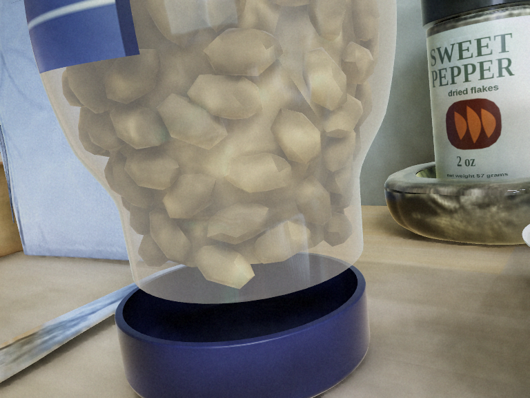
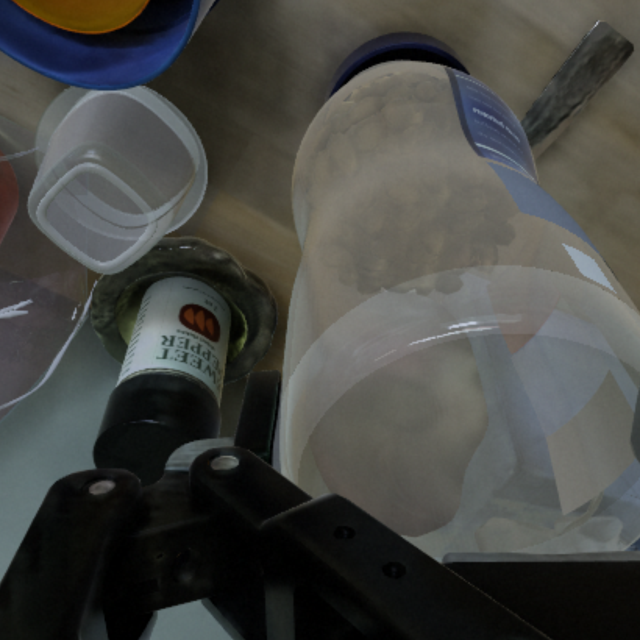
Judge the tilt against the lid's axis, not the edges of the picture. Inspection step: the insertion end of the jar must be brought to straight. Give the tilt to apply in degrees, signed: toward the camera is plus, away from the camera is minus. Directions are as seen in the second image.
3°
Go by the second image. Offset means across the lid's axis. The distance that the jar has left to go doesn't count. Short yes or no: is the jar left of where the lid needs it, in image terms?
Yes
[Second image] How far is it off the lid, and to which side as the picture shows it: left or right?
3.2 mm to the left
